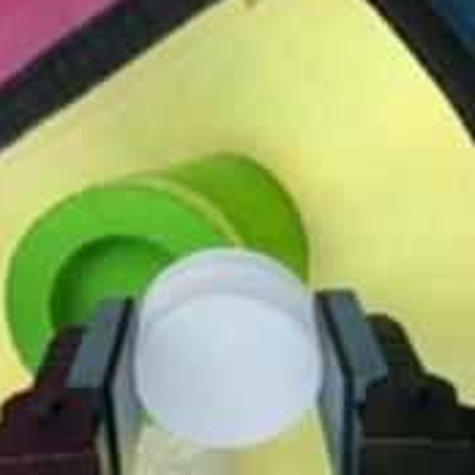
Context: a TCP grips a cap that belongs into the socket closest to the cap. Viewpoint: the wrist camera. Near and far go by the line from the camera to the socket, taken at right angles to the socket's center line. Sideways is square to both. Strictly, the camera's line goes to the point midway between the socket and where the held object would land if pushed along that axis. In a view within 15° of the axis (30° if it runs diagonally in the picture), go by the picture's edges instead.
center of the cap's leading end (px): (226,325)
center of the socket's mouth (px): (124,310)
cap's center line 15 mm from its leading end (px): (228,372)
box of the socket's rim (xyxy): [49, 234, 202, 384]
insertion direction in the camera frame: [0.03, -0.09, 1.00]
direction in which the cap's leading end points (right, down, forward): [-0.05, -0.34, 0.94]
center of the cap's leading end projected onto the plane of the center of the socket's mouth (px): (234,289)
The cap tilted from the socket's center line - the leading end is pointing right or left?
left
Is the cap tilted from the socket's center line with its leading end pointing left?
yes
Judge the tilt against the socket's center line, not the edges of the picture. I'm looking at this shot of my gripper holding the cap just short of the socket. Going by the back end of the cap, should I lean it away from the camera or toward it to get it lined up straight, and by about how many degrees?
Toward the camera, 12.1°
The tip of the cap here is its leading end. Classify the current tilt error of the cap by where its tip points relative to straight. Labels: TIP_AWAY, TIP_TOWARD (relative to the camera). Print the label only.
TIP_TOWARD
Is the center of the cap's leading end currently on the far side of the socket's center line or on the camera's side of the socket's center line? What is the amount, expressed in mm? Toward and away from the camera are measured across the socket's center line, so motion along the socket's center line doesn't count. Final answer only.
camera's side, 14.5 mm
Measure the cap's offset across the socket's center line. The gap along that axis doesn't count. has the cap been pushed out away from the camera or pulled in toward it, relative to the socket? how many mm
pulled in toward the camera, 14.5 mm
